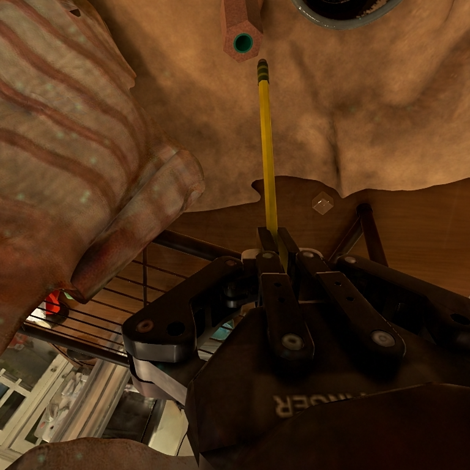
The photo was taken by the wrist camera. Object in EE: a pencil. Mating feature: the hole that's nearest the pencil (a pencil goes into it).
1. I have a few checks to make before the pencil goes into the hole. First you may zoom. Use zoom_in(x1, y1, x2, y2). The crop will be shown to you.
zoom_in(210, 10, 310, 110)
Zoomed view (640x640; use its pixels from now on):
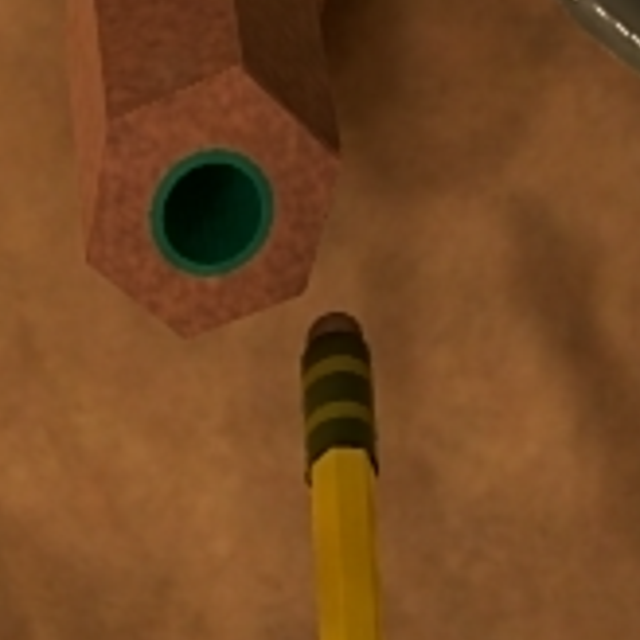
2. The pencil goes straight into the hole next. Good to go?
No. Swing the pencil's back end 5° right and 9° toward the camera, pivoting on its leading end. Shift the pencil 11 mm left and 16 mm toward the camera. Then guide it straight in.
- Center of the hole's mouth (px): [212, 215]
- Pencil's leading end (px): [333, 330]
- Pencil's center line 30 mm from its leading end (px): [348, 573]
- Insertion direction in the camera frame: [-0.08, -0.94, 0.34]
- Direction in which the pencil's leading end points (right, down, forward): [-0.03, -0.98, 0.18]
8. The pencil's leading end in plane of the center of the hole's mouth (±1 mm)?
Yes
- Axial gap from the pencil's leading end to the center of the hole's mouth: 0 mm
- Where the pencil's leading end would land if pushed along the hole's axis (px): [333, 327]
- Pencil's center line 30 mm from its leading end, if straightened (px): [367, 537]
